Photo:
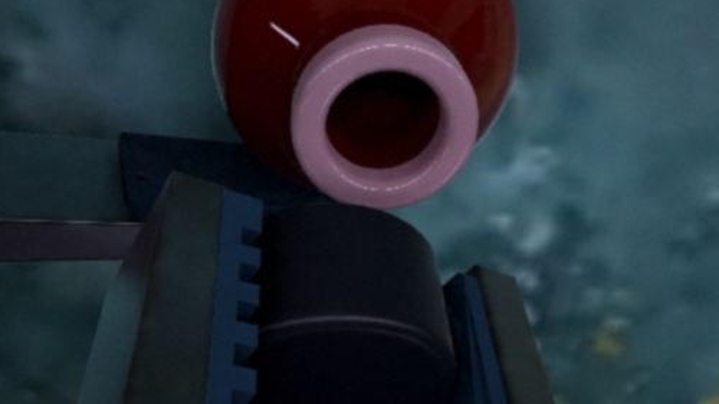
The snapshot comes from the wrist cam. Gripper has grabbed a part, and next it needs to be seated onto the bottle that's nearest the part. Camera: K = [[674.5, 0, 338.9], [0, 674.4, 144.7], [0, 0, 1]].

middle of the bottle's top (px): (385, 132)
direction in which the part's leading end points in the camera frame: [-0.07, -0.67, 0.74]
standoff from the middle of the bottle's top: 7.5 mm
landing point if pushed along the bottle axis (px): (321, 241)

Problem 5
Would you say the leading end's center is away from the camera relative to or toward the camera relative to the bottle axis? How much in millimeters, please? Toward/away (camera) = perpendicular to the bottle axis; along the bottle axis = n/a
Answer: away, 13.7 mm

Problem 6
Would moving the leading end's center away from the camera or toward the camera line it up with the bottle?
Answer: toward

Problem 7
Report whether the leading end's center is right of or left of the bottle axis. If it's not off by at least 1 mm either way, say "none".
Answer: left

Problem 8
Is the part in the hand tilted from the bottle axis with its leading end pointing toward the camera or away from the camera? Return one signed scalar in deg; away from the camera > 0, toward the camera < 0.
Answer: -14
